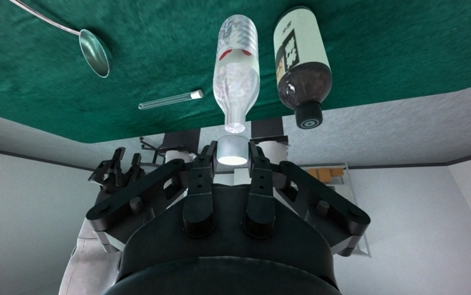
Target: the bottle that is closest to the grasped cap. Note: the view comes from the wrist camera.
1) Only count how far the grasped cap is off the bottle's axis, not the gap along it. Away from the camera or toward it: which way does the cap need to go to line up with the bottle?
away
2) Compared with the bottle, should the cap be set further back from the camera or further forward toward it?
Further back
